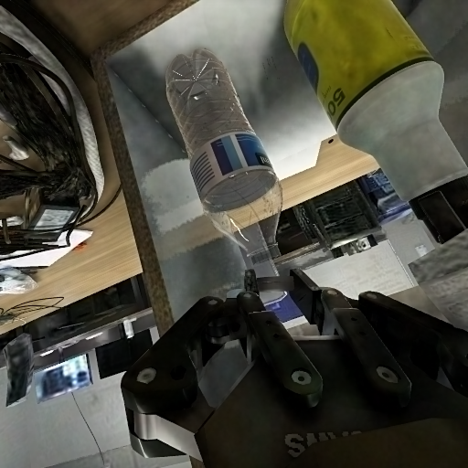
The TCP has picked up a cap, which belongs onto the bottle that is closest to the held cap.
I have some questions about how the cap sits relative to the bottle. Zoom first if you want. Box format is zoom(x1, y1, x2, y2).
zoom(210, 220, 310, 320)
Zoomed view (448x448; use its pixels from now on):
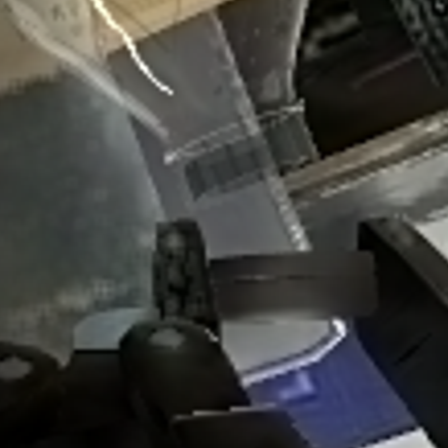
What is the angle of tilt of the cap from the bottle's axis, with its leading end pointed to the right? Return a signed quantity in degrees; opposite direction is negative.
+17
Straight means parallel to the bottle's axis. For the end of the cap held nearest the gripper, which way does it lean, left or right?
left
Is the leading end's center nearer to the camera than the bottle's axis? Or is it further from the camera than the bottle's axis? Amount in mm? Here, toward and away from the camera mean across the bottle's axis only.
Can't tell exactly from this view: somewhere between 23.0 mm nearer and 6.0 mm further. A closer look or another angle would help.
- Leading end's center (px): [285, 256]
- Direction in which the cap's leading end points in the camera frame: [-0.05, -0.97, 0.23]
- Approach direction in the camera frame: [-0.34, -0.91, 0.25]
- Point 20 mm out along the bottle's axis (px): [296, 292]
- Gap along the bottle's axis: 14.2 mm
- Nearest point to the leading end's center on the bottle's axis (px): [283, 259]
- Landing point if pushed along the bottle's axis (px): [251, 170]
